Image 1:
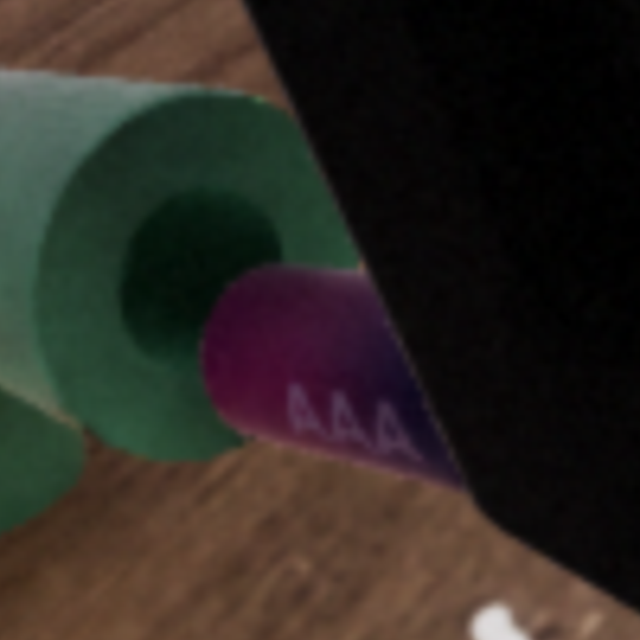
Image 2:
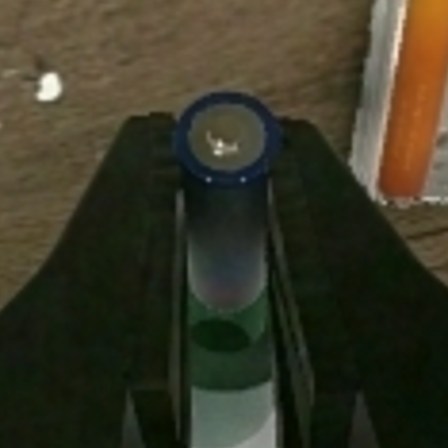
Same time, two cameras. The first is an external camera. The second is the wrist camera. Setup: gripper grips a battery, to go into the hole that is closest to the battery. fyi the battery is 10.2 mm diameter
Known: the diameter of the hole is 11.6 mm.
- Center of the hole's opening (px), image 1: (202, 280)
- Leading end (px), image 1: (266, 350)
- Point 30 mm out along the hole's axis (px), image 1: (621, 410)
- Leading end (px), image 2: (227, 277)
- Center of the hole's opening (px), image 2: (223, 314)
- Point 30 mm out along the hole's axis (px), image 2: (242, 218)
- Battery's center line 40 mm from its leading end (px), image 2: (227, 151)
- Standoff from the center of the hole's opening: 5.4 mm
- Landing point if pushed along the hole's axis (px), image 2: (224, 292)
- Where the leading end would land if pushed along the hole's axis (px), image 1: (212, 331)
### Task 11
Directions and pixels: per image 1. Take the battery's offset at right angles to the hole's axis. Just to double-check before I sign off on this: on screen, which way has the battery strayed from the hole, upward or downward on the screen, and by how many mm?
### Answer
Downward, 2.7 mm
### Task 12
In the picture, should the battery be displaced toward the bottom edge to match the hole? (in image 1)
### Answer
No
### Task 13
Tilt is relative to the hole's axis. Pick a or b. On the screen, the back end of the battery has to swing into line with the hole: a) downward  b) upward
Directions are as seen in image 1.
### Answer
a
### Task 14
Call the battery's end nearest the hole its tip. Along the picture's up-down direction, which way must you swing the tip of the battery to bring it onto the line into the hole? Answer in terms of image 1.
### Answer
Upward
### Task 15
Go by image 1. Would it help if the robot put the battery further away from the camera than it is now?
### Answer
No
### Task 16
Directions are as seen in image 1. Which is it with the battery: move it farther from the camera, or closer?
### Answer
Move it closer to the camera, 1.9 mm.
